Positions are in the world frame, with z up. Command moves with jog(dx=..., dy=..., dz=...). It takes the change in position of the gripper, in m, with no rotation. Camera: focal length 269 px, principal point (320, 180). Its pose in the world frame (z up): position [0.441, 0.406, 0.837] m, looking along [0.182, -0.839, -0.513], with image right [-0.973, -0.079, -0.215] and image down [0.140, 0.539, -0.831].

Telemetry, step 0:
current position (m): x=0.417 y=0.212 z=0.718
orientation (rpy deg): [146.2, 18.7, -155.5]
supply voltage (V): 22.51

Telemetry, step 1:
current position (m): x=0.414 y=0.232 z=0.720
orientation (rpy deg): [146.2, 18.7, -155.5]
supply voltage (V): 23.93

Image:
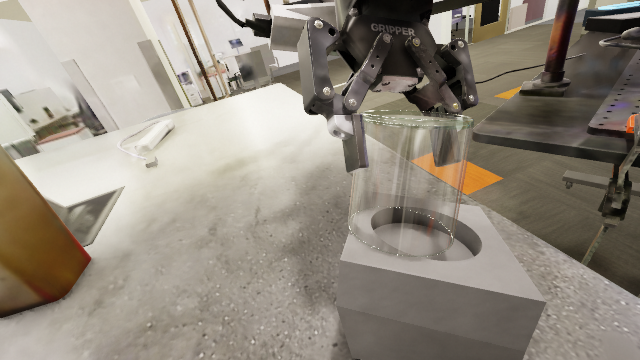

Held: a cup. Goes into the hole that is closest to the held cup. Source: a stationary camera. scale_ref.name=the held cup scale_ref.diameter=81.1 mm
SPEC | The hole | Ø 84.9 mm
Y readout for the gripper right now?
0.232

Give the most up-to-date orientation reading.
[146.2, 18.7, -155.5]
